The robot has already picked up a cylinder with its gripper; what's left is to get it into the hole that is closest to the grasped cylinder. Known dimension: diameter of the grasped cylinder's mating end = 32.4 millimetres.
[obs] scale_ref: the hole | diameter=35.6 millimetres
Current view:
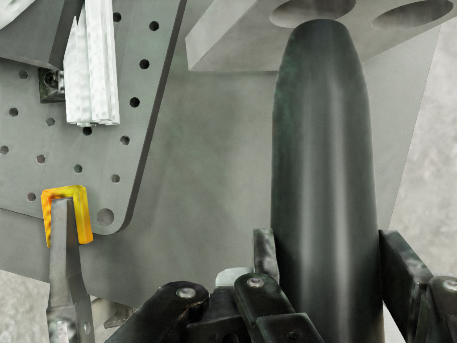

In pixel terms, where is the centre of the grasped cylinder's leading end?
(318, 34)

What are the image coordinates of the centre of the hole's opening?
(311, 11)

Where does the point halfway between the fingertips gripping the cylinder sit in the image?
(320, 253)

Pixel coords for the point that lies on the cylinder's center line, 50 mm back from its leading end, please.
(321, 144)

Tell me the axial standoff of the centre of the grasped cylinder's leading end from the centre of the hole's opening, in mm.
8.5 mm

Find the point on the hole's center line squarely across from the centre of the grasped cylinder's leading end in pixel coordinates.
(314, 31)

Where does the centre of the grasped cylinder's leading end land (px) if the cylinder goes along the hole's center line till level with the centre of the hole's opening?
(316, 15)

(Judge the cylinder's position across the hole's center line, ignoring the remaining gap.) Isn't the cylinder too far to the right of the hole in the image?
Yes

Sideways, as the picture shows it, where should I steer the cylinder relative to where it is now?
Further left

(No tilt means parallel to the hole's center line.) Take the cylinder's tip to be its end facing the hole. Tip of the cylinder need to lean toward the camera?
Yes

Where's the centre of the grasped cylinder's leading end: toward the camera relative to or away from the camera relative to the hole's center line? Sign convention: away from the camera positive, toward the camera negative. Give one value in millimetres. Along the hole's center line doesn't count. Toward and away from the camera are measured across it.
5.0

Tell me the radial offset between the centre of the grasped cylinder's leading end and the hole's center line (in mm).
5.2 mm
